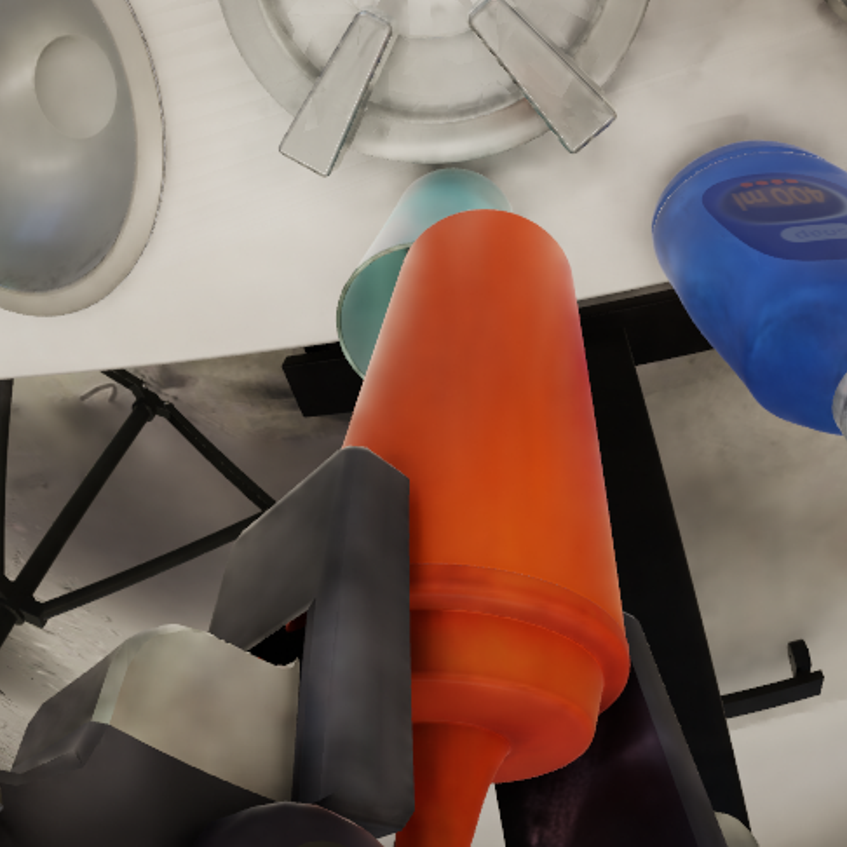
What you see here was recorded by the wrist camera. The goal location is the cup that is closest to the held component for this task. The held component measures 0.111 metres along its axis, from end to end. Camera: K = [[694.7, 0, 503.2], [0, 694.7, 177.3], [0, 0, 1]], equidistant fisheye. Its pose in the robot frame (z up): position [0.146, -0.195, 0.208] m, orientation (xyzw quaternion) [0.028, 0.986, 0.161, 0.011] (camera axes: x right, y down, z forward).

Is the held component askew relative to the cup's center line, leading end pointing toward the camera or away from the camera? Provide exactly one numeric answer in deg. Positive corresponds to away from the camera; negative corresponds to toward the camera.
-1

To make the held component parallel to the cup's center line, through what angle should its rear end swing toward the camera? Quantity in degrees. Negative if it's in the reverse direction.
1

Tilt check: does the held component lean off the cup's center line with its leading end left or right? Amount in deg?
0 degrees

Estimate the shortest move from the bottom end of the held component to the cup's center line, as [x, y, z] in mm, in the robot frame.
[15.1, 21.7, 0.0]

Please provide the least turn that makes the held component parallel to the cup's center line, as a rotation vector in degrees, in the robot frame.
[1, 0, 0]

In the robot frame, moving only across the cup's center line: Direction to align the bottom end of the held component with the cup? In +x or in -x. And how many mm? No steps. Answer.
15 mm +x

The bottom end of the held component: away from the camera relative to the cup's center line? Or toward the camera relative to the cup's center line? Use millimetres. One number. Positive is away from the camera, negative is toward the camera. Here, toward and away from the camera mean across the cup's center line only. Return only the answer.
-24

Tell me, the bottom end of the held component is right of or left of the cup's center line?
right

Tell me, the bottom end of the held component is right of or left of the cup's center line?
right

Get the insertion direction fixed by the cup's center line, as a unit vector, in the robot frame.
[0.00, 0.00, -1.00]

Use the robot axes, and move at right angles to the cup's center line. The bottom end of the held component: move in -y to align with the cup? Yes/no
no
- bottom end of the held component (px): (486, 287)
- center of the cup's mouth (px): (432, 331)
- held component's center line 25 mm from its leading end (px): (480, 359)
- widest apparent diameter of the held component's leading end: 172 px
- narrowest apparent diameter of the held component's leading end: 150 px
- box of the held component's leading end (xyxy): [401, 207, 573, 358]
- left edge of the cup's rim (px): (339, 316)
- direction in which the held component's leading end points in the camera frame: [0.02, -0.34, 0.94]
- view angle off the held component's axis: 29 degrees
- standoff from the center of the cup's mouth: 20 mm
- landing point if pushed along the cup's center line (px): (489, 246)
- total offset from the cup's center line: 26 mm
